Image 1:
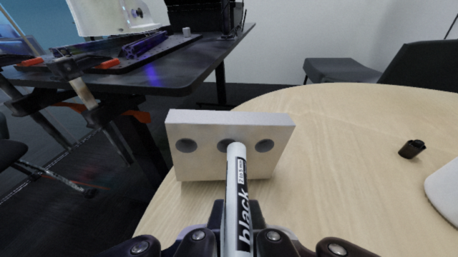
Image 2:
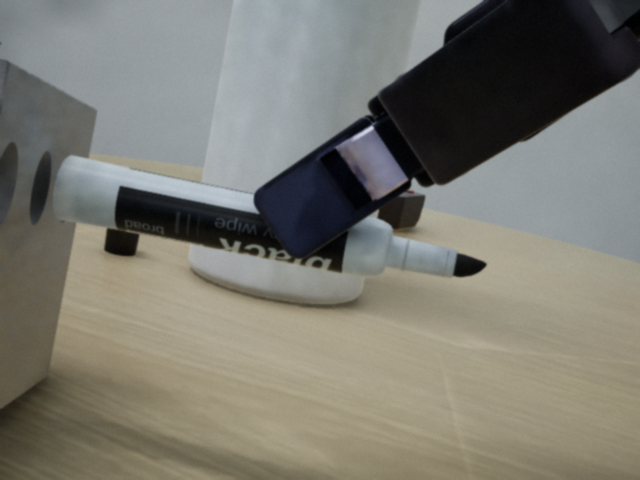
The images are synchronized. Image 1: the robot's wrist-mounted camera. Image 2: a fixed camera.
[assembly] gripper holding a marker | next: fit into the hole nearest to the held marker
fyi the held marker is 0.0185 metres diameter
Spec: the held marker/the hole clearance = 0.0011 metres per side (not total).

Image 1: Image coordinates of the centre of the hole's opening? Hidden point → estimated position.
[227, 146]
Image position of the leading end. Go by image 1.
[236, 148]
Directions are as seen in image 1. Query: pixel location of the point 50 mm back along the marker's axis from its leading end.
[236, 198]
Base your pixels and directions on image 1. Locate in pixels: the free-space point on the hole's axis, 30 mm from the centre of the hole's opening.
[230, 171]
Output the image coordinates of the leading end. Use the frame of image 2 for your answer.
[64, 187]
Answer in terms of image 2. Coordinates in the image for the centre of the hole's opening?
[40, 188]
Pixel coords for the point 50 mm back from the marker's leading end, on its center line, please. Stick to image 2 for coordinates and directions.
[236, 221]
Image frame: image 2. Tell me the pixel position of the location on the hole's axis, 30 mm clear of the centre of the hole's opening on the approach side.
[149, 208]
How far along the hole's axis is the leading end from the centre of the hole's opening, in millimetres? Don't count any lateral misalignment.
5 mm
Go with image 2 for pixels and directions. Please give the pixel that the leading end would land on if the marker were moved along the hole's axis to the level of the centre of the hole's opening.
[48, 184]
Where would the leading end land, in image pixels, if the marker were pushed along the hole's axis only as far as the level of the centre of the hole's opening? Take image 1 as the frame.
[235, 145]
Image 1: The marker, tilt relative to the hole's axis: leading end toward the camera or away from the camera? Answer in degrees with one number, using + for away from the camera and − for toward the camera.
1.5
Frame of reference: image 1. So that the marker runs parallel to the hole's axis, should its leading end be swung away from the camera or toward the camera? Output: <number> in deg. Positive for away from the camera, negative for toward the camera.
-1.5
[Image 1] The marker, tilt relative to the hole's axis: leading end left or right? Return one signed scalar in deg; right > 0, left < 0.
7.7
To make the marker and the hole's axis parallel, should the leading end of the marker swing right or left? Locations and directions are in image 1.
left
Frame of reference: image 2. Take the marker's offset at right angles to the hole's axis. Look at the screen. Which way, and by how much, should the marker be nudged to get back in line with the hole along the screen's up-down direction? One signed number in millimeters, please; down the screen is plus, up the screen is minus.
+1 mm
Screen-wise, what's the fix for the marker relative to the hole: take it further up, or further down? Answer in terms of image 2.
Take it further down on the screen.
